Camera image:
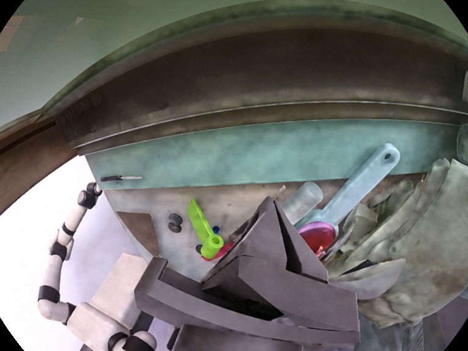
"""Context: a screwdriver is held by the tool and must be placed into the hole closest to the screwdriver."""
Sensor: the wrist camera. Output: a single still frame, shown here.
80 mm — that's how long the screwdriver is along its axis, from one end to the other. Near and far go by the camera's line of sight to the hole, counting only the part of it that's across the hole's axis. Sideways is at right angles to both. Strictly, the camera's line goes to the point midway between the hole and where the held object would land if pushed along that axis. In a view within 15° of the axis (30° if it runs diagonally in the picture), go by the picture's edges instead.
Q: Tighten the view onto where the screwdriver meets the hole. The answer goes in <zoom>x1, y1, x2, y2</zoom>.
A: <zoom>180, 180, 280, 280</zoom>
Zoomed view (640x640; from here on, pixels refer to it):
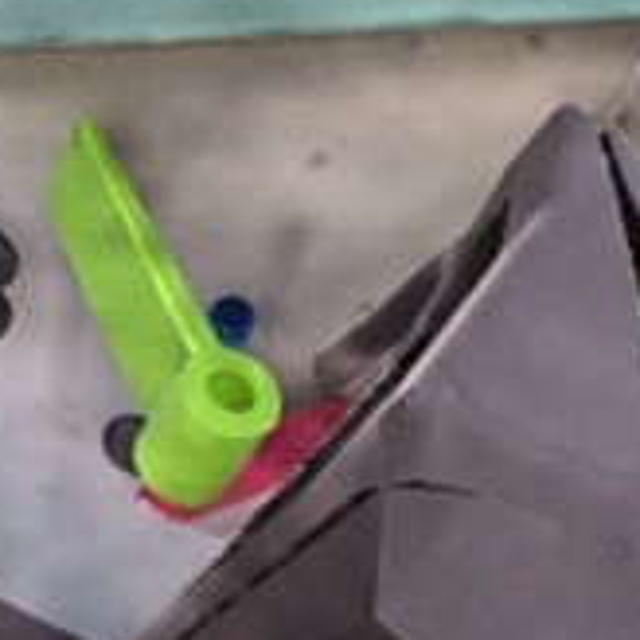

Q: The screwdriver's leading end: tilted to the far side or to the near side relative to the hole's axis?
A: Far side

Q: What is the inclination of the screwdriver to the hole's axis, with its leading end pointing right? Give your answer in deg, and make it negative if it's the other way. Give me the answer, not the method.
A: -11

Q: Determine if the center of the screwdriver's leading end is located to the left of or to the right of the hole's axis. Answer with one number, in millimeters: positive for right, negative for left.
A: 11.3

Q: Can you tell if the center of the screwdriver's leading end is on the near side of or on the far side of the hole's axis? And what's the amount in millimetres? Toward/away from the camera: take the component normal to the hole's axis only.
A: 2.6 mm to the near side

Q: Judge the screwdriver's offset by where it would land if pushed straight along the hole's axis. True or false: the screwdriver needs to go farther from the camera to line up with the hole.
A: True
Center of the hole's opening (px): (230, 391)
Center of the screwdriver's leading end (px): (333, 370)
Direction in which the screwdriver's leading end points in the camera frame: [-0.54, 0.61, 0.58]
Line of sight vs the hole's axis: 40°
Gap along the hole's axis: 21.2 mm
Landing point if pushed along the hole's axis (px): (280, 440)
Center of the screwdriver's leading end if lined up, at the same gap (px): (279, 318)
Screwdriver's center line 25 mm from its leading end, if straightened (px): (407, 271)
